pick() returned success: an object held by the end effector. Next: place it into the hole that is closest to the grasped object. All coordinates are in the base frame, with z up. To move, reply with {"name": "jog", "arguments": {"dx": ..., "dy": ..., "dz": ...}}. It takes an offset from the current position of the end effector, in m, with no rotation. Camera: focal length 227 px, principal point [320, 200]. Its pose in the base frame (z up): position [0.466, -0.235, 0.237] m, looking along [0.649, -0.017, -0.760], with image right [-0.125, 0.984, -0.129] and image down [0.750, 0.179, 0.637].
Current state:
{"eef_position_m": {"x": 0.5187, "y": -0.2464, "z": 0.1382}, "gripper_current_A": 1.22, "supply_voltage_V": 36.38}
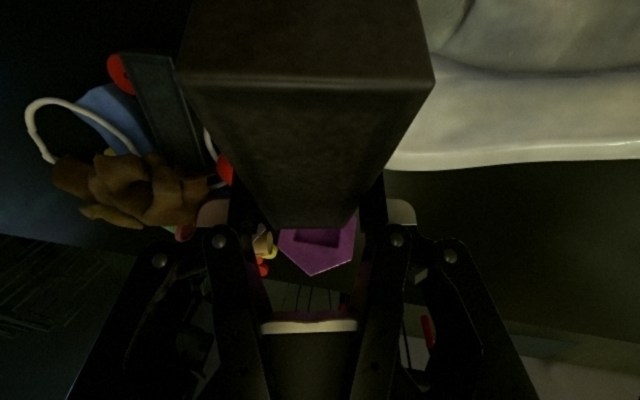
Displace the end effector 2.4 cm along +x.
{"name": "jog", "arguments": {"dx": 0.0240, "dy": 0.0000, "dz": 0.0000}}
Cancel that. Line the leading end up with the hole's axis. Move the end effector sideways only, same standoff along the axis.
{"name": "jog", "arguments": {"dx": -0.0049, "dy": 0.0088, "dz": -0.0090}}
